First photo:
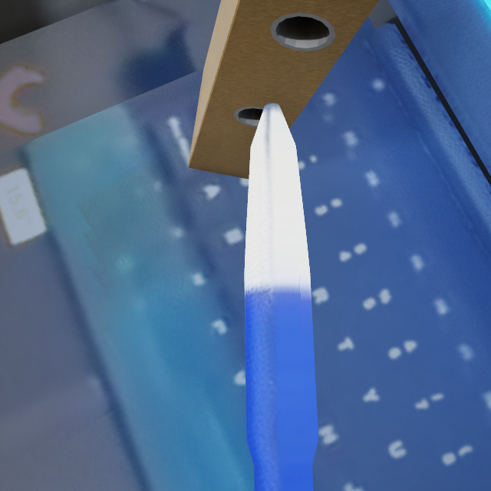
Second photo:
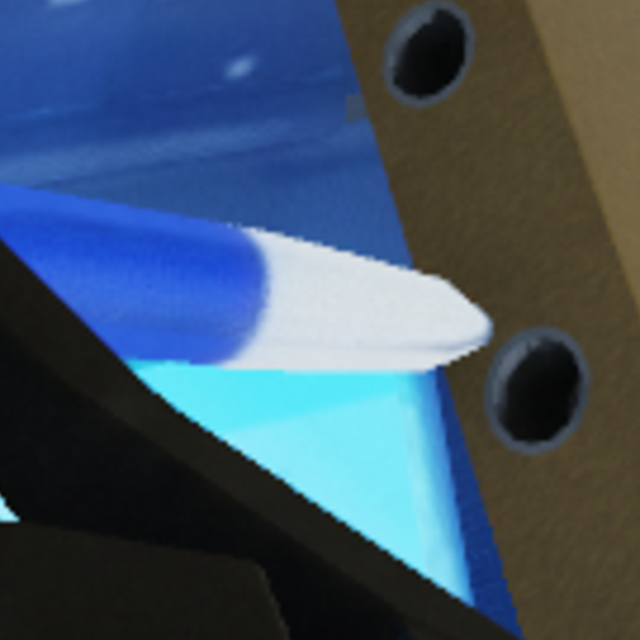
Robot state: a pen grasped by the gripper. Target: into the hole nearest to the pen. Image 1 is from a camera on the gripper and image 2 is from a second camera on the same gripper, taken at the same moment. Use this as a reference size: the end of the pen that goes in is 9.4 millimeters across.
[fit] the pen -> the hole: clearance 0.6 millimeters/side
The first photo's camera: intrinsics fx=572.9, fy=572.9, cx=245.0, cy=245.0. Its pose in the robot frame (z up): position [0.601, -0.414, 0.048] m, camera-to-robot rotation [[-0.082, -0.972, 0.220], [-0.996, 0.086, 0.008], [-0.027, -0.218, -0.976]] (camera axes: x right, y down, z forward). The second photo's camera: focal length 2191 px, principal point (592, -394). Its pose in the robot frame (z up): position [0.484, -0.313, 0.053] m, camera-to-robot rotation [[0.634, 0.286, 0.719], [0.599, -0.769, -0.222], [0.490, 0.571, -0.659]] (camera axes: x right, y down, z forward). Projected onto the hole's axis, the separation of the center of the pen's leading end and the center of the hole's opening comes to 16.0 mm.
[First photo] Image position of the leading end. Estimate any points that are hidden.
(272, 106)
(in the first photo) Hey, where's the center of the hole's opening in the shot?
(302, 33)
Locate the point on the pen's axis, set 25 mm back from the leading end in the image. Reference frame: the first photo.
(275, 234)
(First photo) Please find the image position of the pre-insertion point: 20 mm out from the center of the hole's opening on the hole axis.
(291, 128)
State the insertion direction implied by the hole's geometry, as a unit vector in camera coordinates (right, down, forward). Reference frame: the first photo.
[0.13, -0.97, 0.21]
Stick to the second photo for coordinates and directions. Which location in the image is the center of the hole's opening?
(536, 389)
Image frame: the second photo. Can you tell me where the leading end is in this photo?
(480, 330)
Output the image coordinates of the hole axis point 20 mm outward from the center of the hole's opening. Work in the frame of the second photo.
(429, 353)
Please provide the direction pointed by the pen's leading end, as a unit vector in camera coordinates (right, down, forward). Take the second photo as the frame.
[0.59, 0.33, 0.74]
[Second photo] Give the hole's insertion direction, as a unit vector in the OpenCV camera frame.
[0.49, 0.44, 0.75]
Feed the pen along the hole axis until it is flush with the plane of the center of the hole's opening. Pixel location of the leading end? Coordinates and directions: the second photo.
(564, 360)
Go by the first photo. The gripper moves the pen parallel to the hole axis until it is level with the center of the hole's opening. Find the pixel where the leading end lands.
(281, 31)
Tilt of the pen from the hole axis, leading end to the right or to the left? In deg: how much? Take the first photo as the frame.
8° left
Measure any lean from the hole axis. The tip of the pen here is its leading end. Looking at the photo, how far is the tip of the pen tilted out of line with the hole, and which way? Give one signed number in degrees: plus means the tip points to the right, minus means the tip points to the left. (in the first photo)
-8°
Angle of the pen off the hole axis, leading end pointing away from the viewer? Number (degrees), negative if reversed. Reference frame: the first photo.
1
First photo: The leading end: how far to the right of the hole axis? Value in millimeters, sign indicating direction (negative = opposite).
-4.1
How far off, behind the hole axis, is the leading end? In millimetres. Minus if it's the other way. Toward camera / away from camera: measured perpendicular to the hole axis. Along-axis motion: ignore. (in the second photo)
-2.1
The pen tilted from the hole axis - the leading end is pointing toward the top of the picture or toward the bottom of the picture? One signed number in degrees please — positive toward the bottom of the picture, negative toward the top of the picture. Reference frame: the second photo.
-7
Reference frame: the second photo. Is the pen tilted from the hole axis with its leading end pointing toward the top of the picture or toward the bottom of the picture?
up
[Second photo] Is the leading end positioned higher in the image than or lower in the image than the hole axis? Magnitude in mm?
3.5 mm higher
